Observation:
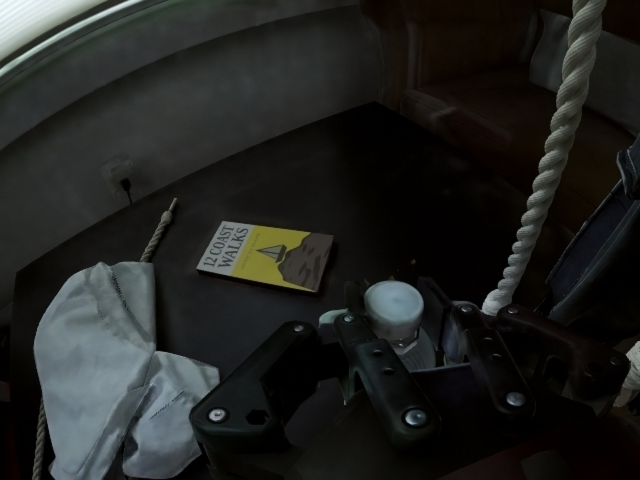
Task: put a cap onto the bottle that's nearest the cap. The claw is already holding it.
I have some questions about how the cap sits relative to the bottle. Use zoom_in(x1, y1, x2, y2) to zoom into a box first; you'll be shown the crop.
zoom_in(310, 270, 430, 390)
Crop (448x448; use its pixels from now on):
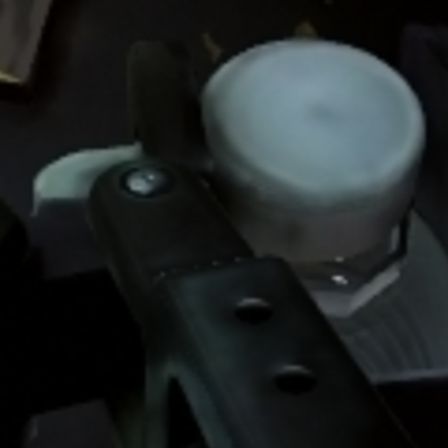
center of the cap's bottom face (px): (303, 174)
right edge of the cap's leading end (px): (412, 192)
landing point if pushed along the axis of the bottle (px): (300, 186)
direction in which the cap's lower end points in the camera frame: [0.05, 0.80, 0.60]

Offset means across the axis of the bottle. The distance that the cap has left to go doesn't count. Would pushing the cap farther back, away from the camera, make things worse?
Yes

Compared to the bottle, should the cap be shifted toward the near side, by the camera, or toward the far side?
Toward the near side, 3.1 mm.

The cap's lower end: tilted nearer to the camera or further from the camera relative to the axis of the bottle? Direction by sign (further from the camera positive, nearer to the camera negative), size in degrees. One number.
-13
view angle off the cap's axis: 41 degrees
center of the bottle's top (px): (326, 212)
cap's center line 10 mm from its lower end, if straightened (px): (309, 137)
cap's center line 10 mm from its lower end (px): (310, 123)
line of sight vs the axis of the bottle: 26 degrees
